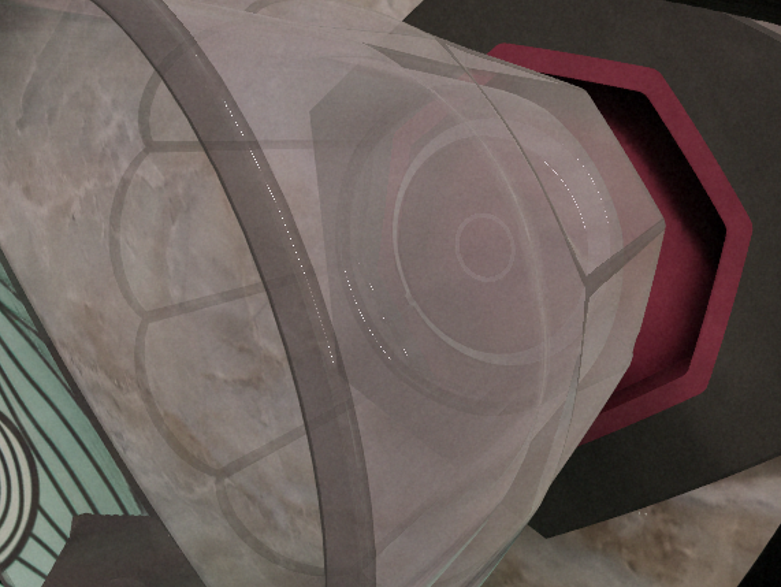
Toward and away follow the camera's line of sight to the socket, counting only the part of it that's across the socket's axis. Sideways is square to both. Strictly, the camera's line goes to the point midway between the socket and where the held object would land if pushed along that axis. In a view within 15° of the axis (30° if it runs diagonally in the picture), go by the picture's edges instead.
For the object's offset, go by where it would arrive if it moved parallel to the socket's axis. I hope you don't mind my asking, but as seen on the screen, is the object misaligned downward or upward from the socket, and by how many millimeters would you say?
Upward, 5.2 mm
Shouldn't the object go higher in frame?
No
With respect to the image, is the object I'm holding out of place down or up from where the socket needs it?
up
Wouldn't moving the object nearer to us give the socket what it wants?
Yes
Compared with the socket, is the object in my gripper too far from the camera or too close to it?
It's too far from the camera.
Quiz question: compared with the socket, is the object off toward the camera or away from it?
Away from it
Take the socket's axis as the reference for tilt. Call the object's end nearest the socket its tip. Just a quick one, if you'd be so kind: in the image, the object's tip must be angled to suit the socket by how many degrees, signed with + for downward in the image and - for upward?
-2°
